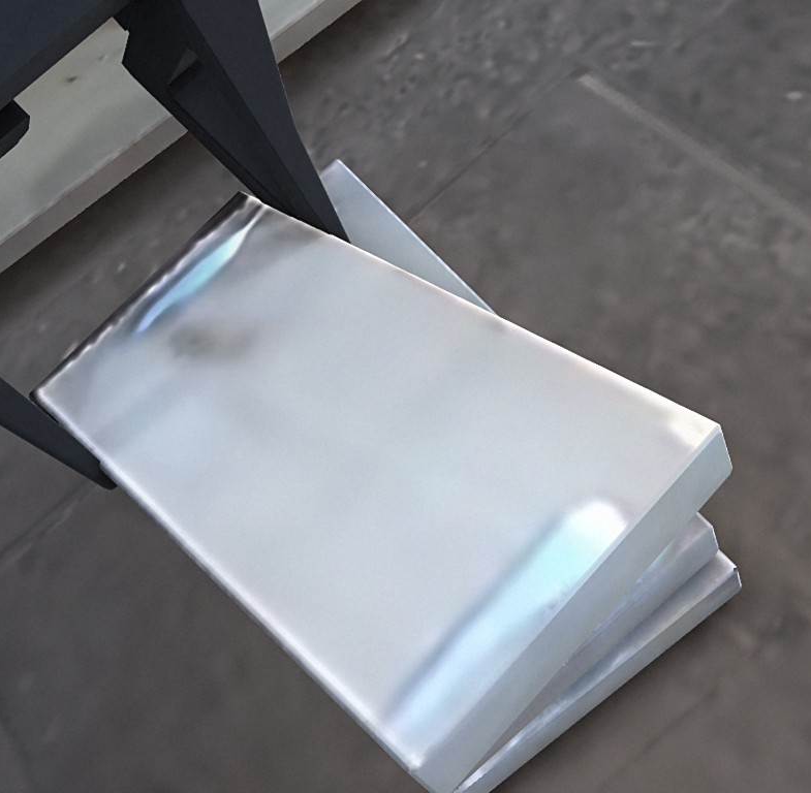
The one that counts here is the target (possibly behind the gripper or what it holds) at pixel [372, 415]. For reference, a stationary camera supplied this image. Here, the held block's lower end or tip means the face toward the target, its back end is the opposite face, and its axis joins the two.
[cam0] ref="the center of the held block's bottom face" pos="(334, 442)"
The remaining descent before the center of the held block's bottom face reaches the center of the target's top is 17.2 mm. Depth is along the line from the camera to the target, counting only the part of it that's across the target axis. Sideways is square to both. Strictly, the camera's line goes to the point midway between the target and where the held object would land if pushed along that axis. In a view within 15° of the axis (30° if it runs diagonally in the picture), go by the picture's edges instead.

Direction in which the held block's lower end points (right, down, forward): [0.36, 0.59, 0.72]
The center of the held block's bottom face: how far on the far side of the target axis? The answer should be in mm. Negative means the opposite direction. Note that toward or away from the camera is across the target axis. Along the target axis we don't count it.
-10.4
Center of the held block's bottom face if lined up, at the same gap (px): (344, 382)
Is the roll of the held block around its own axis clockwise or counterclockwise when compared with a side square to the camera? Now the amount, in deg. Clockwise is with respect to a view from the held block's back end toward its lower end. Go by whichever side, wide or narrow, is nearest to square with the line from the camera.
Counterclockwise, 12 deg
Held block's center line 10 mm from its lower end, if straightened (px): (315, 422)
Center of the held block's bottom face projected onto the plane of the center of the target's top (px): (364, 472)
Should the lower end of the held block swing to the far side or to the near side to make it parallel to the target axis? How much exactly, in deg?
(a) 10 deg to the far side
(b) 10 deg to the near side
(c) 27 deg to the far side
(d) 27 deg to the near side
a
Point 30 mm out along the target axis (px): (321, 355)
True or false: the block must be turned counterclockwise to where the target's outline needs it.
False
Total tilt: 11 deg
